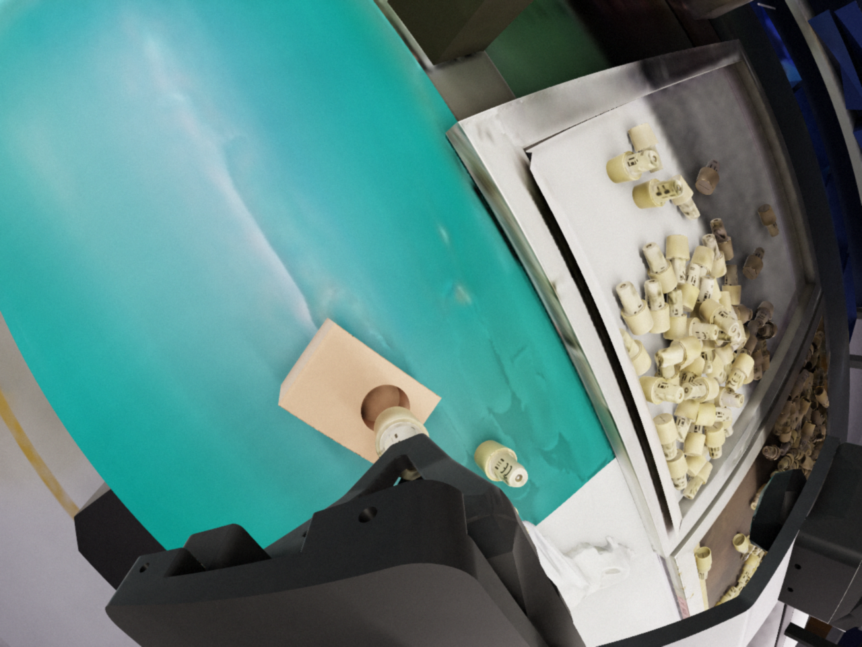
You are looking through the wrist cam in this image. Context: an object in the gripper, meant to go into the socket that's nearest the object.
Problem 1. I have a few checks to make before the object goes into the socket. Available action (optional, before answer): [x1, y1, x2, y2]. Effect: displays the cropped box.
[320, 370, 430, 480]
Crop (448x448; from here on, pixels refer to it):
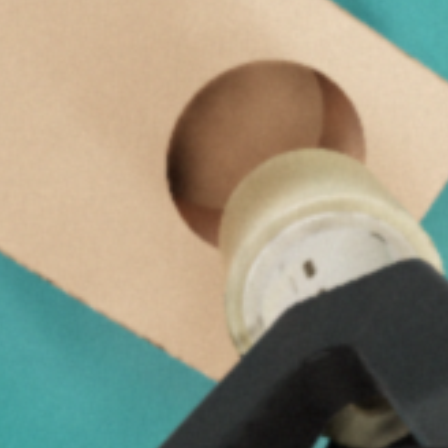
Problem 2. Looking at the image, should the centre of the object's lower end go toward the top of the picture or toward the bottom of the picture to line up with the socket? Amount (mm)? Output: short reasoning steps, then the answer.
Leading end at (307, 233), socket at (267, 160)
Gap along the axis ≈ 10.5 mm
Pushed straight in, it lands at (285, 205)
Its miss has a component of 46.7 px toward the bottom of the picture
Scale that way ≈ 8.24 px/mm
Offset = 46.7 / 8.24 = 5.7 mm
Answer: 5.7 mm up
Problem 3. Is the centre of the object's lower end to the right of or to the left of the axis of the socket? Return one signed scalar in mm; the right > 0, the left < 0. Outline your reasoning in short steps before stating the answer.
Leading end at (307, 233), socket at (267, 160)
Gap along the axis ≈ 10.5 mm
Pushed straight in, it lands at (285, 205)
Its miss has a component of 17.1 px to the right
Scale that way ≈ 8.42 px/mm
Offset = 17.1 / 8.42 = 2.0 mm
Answer: 2.0
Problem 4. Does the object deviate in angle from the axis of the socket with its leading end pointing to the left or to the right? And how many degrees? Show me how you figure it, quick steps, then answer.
Leading end at (307, 233)
10 mm back along its center line: (321, 266)
If it were straight, that would be at (330, 262)
The difference has a component of 9.1 px to the left
At about 9.26 px/mm, that's 9.1 / 9.26 = 1.0 mm
Its tail end leans asin(1.0 / 10) = 6° that way, so its leading end points to the right
Answer: 6 degrees right
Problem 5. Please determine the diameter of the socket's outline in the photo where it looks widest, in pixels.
206
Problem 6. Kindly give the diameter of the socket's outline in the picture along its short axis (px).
191
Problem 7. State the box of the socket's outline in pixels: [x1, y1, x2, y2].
[166, 59, 365, 258]
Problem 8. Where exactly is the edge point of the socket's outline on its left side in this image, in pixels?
(165, 168)
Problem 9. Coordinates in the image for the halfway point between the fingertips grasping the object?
(391, 342)
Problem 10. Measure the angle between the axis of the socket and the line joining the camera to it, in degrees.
20
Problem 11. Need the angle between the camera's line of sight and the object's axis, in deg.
22
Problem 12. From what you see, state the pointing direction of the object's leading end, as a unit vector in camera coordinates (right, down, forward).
[-0.23, -0.11, 0.97]
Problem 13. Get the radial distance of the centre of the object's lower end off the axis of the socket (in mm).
6.0
